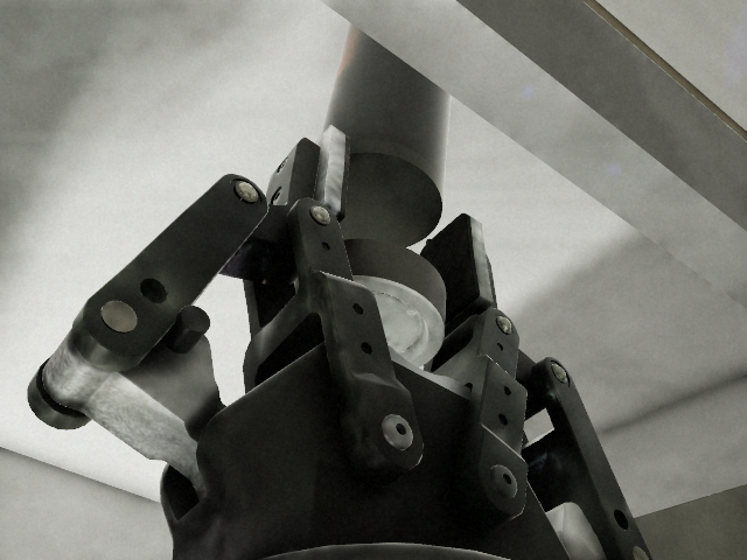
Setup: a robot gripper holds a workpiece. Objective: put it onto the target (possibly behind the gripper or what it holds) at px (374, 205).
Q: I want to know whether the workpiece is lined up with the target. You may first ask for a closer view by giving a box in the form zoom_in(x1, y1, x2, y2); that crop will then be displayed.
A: zoom_in(240, 50, 610, 420)
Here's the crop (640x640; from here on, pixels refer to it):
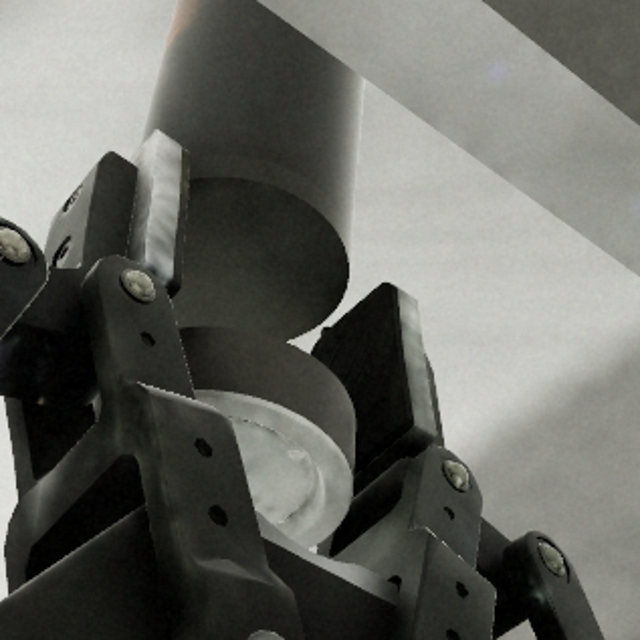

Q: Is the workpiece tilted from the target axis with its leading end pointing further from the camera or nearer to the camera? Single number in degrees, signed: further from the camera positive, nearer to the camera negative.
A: 2

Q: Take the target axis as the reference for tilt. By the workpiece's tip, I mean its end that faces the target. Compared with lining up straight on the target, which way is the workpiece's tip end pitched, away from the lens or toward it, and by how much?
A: Away from the lens, 2°

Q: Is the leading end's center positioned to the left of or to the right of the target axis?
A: right

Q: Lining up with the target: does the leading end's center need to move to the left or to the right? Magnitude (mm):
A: 2.1 mm left

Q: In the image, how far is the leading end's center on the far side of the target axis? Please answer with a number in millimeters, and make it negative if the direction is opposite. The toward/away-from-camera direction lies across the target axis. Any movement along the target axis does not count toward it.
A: -2.6

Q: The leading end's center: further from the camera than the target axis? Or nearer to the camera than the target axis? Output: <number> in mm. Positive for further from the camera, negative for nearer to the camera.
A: -2.6

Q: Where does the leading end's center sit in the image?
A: (222, 420)

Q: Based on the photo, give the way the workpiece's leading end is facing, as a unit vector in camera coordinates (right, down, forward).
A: [0.09, -0.75, 0.66]

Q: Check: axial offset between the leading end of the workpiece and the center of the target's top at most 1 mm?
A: no

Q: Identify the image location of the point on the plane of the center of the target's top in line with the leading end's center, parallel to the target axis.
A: (244, 259)

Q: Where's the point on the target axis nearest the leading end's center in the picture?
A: (207, 428)
